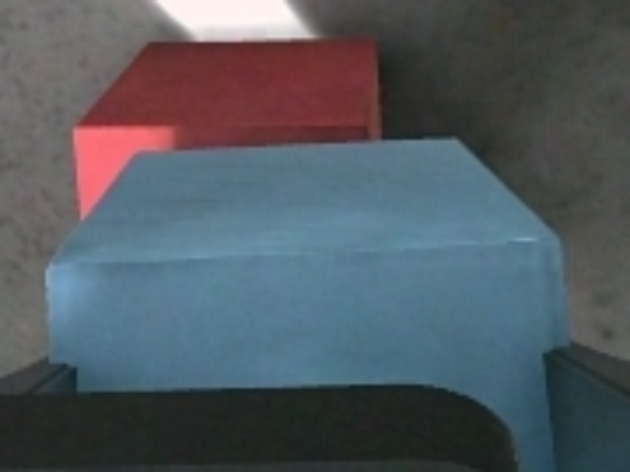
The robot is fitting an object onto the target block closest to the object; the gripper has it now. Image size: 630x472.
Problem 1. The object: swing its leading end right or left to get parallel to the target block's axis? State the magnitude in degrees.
Right, 4°
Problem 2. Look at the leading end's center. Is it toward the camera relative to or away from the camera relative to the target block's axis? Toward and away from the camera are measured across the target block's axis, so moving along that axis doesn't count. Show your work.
Leading end at [301, 316], target block at [227, 275]
Gap along the axis ≈ 13.4 mm
Pushed straight on, it lands at [306, 276]
Its miss has a component of 20.7 px toward the camera
Scale that way ≈ 4.84 px/mm
Offset = 20.7 / 4.84 = 4.3 mm
So: Toward
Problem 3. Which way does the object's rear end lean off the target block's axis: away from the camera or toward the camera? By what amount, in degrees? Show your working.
Leading end at [301, 316]
20 mm back along its center line: [306, 364]
If it were straight, that would be at [291, 388]
The difference has a component of 25.4 px toward the camera
At about 5.91 px/mm, that's 25.4 / 5.91 = 4.3 mm
Its rear end leans asin(4.3 / 20) = 12° that way, so its leading end points away from the camera
So: Toward, 12°
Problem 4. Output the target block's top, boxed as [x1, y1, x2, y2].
[72, 124, 388, 429]
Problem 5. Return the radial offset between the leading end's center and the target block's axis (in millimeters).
16.0 mm
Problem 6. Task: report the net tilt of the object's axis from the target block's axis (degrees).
13°
